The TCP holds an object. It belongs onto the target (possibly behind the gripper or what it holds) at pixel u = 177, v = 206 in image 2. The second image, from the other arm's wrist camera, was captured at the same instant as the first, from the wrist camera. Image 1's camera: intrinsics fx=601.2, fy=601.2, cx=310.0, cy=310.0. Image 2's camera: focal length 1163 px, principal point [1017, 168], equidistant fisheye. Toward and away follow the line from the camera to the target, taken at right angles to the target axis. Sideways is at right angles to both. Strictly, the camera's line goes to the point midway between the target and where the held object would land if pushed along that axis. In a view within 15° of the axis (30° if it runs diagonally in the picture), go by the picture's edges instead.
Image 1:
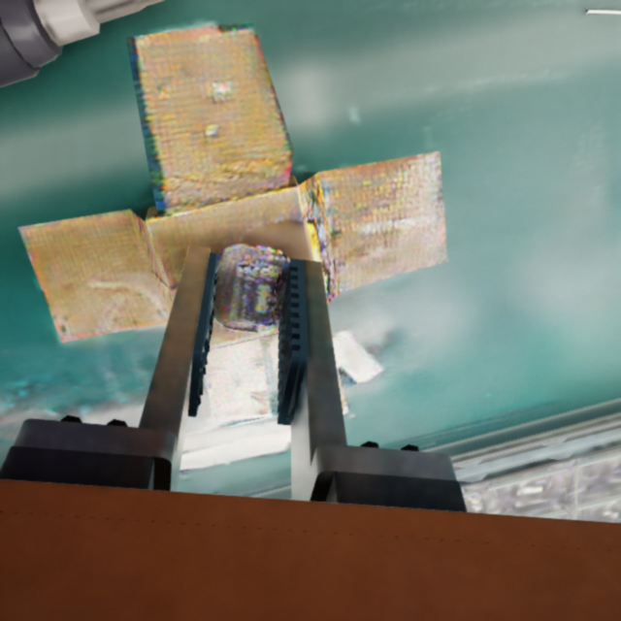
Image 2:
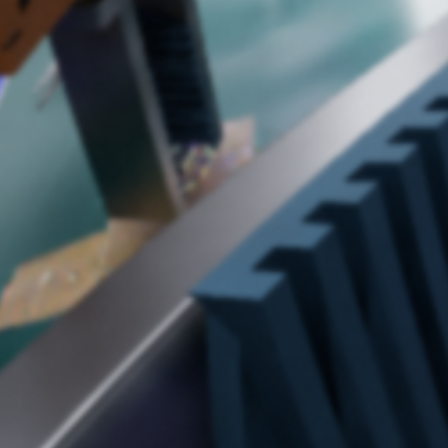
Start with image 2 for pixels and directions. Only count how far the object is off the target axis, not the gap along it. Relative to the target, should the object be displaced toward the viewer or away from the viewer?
Toward the viewer

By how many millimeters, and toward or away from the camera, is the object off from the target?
2 mm away from the camera.

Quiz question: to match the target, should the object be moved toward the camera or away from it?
Toward it

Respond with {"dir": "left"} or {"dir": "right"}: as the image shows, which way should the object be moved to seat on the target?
{"dir": "left"}

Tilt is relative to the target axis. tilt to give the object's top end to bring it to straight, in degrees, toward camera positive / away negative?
-5.5°
